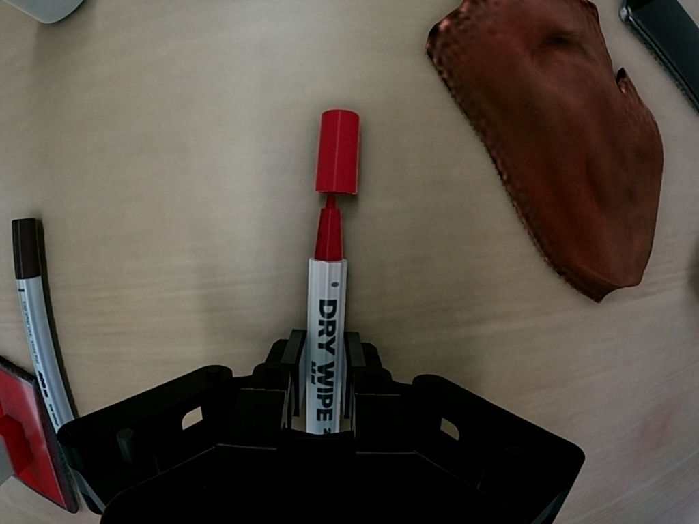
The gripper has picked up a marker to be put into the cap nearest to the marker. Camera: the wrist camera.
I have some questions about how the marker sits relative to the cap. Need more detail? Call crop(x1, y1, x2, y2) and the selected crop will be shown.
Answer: crop(270, 150, 380, 260)
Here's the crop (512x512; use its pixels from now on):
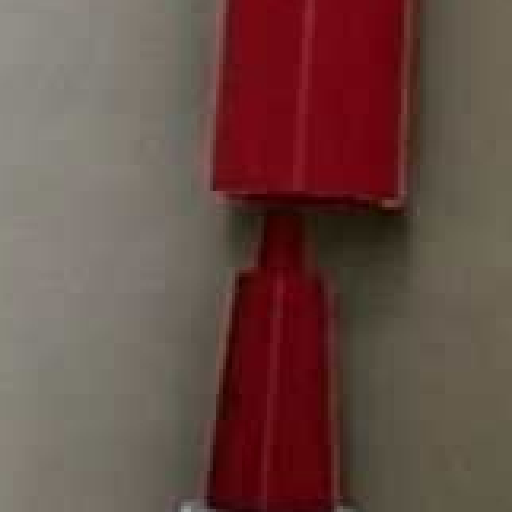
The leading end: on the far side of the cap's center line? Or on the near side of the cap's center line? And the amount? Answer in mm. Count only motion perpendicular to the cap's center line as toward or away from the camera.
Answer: Hard to tell from this view: somewhere between 17.0 mm to the near side and 6.0 mm to the far side. I'd look again from closer, or from another side.
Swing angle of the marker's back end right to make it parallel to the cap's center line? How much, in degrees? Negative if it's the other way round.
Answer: -0.5
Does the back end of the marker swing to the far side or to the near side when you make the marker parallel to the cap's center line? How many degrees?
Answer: Far side, 0.2 degrees
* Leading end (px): [283, 214]
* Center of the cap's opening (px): [304, 199]
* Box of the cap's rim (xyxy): [221, 192, 388, 205]
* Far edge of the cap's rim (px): [303, 203]
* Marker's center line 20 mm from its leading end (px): [272, 444]
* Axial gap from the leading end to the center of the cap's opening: 1.4 mm
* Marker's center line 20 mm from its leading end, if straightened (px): [270, 444]
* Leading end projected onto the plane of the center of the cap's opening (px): [284, 199]
